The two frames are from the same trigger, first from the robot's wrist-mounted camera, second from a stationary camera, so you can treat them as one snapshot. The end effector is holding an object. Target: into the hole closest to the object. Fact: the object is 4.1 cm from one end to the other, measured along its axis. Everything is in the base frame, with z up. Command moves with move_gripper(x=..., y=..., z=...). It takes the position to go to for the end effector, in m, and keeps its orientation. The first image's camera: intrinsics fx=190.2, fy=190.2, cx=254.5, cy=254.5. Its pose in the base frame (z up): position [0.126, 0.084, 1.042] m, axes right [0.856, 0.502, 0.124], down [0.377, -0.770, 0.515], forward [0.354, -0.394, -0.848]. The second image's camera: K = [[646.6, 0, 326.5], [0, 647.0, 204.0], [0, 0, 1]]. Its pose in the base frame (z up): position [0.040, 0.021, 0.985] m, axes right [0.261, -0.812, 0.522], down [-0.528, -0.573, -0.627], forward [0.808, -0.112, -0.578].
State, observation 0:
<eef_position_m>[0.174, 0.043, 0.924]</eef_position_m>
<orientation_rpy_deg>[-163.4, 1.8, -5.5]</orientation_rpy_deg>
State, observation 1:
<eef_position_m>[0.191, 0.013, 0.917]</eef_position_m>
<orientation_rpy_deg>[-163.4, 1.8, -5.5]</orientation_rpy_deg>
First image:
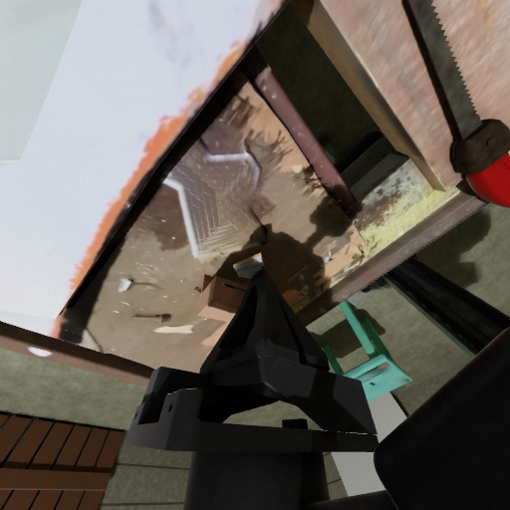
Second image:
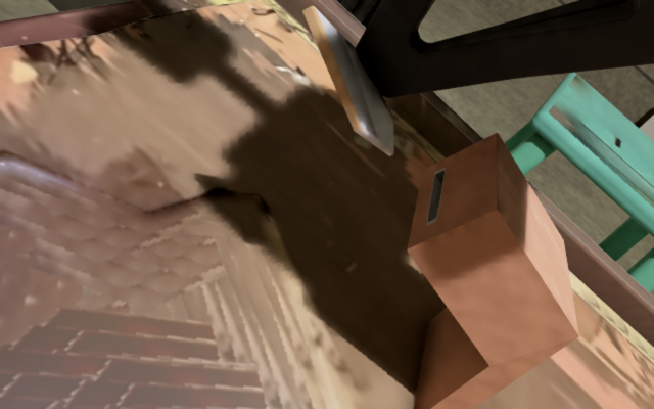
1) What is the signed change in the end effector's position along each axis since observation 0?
[0.017, -0.030, -0.007]
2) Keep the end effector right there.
move_gripper(x=0.191, y=0.013, z=0.917)
